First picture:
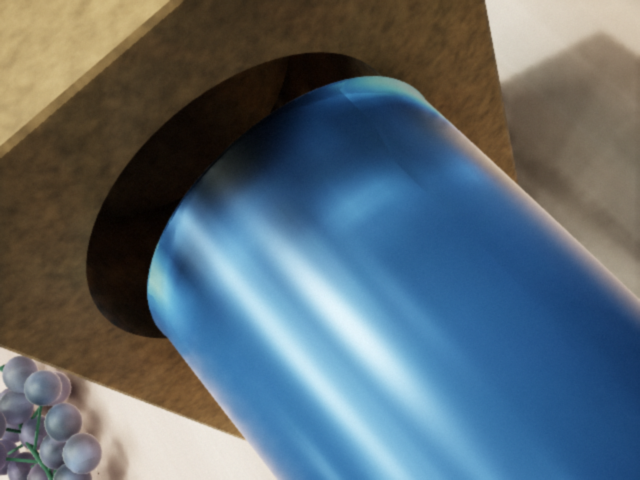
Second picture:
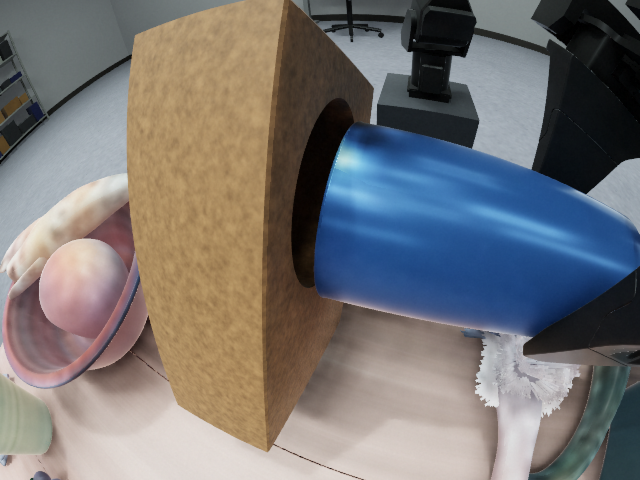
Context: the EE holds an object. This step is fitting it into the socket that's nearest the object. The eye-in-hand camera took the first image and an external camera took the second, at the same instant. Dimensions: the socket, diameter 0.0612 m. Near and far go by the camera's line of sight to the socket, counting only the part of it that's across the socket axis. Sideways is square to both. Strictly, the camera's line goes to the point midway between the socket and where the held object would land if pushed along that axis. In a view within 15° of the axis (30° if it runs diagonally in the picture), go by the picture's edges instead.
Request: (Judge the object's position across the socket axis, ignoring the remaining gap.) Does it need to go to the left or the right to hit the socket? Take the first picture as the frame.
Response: left
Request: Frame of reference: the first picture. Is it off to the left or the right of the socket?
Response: right
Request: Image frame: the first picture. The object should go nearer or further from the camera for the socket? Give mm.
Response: Nearer, 5.5 mm.
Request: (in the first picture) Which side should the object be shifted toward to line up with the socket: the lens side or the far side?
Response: the lens side
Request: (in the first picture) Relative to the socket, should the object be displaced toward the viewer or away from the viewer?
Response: Toward the viewer
